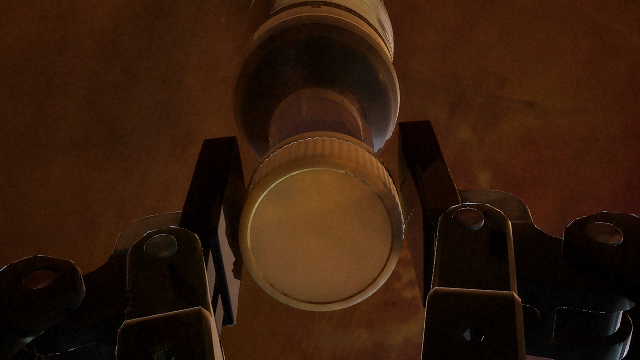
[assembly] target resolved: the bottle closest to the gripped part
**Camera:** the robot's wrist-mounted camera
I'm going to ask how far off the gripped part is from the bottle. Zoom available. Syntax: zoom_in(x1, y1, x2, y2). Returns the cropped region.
zoom_in(190, 10, 480, 300)
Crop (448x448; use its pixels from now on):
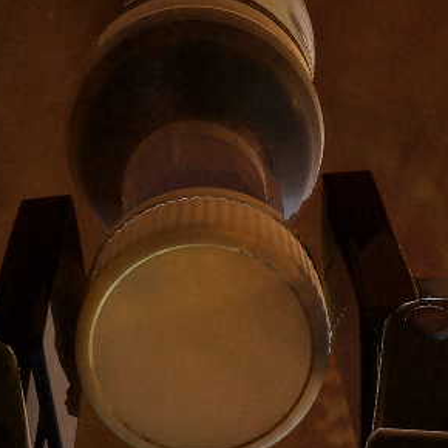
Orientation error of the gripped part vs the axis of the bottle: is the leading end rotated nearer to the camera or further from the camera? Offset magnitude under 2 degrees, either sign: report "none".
Further
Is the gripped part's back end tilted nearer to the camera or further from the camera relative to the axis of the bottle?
Nearer
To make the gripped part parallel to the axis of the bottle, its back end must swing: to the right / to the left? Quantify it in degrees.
0 degrees
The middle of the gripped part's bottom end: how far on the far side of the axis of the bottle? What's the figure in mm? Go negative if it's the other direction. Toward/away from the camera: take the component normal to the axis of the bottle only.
0
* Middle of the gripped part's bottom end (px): [203, 302]
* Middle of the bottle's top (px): [201, 238]
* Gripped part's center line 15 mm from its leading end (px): [203, 342]
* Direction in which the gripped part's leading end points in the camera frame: [0.00, -0.30, 0.95]
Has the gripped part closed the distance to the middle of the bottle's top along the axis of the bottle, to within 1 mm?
No
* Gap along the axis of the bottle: 25 mm
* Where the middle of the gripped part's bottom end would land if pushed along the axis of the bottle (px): [201, 238]
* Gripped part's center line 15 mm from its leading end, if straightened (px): [204, 349]
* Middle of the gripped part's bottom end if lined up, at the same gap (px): [203, 301]
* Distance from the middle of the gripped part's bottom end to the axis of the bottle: 0 mm
